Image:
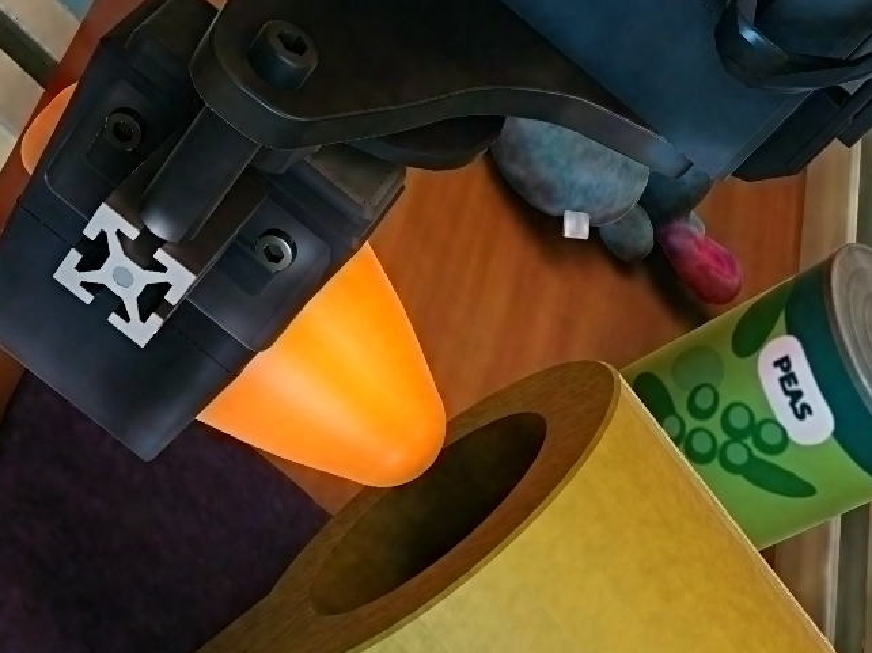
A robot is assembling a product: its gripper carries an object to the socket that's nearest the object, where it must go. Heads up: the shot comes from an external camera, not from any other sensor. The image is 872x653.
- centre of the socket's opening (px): [425, 511]
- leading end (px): [428, 465]
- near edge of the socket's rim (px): [453, 547]
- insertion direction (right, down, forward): [0.63, 0.74, 0.25]
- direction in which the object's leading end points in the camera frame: [0.73, 0.65, 0.22]
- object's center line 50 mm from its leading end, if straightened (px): [150, 129]
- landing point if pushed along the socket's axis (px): [453, 496]

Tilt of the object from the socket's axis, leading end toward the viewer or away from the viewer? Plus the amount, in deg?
toward, 1°

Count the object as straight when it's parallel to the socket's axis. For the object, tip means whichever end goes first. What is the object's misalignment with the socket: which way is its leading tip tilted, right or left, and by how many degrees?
Right, 8 degrees

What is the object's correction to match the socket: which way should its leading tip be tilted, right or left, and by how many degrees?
Left, 8 degrees

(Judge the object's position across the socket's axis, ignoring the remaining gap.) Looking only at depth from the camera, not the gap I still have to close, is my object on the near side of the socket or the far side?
It's on the near side.

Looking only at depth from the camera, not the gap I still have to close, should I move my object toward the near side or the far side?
Toward the far side.
